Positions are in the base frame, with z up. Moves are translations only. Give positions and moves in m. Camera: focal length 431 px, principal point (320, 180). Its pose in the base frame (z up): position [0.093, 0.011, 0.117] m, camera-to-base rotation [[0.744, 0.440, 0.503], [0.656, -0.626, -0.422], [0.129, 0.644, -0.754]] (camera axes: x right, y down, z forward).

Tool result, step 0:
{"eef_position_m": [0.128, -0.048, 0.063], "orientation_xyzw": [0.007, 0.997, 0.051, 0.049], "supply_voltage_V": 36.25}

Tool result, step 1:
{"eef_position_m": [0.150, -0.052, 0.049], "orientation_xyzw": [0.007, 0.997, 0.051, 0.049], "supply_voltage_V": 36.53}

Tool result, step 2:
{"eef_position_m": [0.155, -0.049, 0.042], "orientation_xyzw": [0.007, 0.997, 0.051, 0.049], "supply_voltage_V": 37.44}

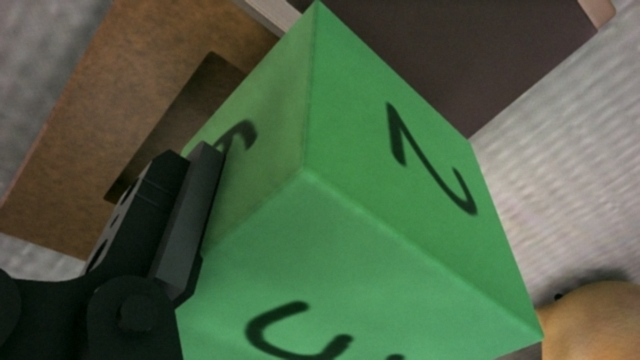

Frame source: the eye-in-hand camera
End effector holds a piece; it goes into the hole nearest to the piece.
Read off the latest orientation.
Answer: [0.007, 0.997, 0.051, 0.049]
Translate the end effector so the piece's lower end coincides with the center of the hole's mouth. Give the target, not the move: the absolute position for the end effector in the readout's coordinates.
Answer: [0.146, -0.082, 0.034]
